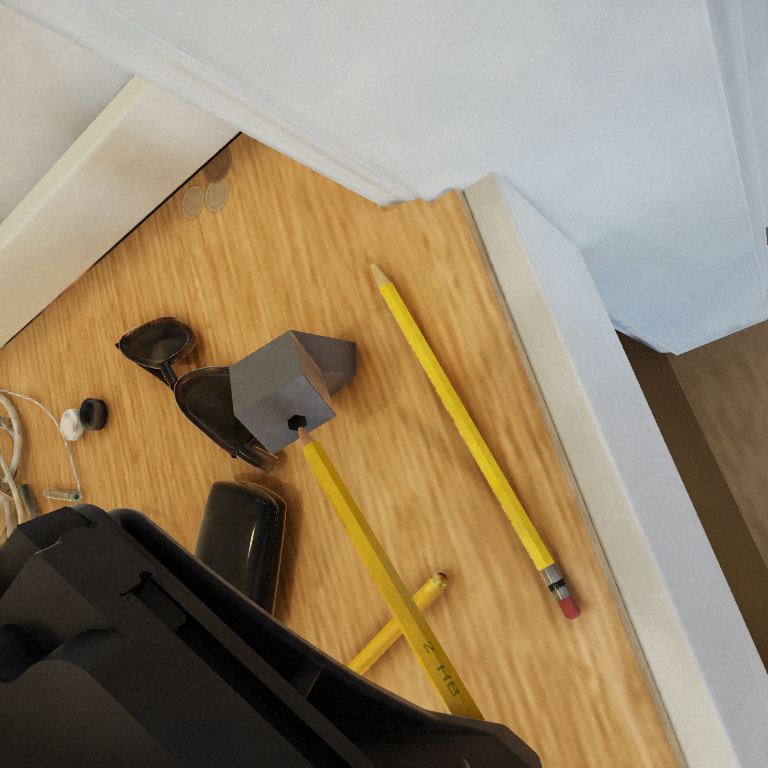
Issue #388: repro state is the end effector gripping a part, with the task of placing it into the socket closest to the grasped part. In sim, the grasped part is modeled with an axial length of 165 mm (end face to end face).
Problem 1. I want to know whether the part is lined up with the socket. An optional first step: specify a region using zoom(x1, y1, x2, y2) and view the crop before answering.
zoom(260, 380, 360, 480)
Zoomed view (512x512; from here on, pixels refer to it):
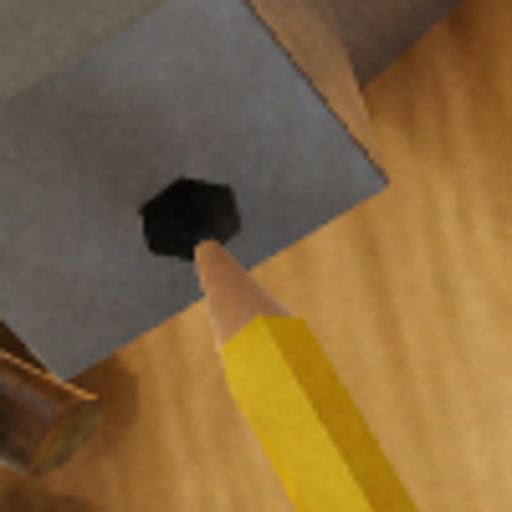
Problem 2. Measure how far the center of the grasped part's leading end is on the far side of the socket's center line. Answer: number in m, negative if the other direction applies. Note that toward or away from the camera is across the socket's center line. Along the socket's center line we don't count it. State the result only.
0.0000
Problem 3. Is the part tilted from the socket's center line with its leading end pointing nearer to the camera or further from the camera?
Nearer
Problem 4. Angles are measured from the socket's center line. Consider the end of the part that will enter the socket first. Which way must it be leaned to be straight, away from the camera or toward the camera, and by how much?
Away from the camera, 4°
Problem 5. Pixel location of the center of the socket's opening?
(190, 219)
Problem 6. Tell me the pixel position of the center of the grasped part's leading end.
(199, 236)
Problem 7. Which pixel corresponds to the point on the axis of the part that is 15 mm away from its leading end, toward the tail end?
(268, 356)
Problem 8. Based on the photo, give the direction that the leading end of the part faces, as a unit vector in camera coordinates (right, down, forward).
[-0.44, -0.54, 0.71]
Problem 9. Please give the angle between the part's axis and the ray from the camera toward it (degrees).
43
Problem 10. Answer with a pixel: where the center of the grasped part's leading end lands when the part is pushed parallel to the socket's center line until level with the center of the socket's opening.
(194, 219)
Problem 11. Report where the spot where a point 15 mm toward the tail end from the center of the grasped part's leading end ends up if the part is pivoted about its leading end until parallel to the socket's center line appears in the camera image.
(229, 357)
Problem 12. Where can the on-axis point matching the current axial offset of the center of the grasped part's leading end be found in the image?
(195, 236)
